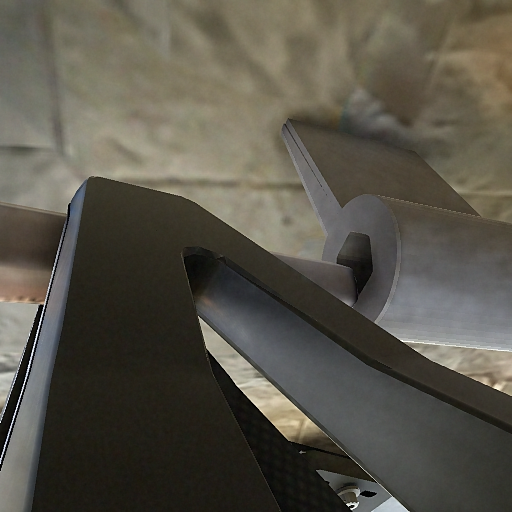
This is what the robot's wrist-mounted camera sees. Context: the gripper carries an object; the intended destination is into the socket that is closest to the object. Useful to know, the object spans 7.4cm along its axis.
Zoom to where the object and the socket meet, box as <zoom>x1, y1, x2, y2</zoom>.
<zoom>240, 230, 440, 430</zoom>
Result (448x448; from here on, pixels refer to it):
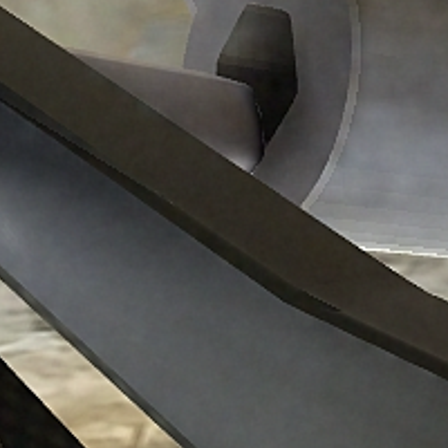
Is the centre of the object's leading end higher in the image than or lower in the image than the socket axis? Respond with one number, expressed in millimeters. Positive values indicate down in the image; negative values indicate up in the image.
5.4
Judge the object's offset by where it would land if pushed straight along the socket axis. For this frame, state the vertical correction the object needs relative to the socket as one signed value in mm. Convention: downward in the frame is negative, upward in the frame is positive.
+5.4 mm
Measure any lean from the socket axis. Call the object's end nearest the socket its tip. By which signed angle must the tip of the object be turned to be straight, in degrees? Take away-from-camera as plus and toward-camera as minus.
-23°
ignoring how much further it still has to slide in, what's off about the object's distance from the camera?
it's too close
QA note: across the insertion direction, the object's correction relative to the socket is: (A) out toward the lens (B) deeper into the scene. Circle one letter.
B
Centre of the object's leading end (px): (217, 137)
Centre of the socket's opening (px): (254, 76)
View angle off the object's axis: 38 deg
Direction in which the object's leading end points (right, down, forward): [0.73, 0.12, 0.67]
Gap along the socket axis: 3.8 mm
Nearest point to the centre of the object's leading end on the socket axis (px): (214, 70)
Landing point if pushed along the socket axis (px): (257, 142)
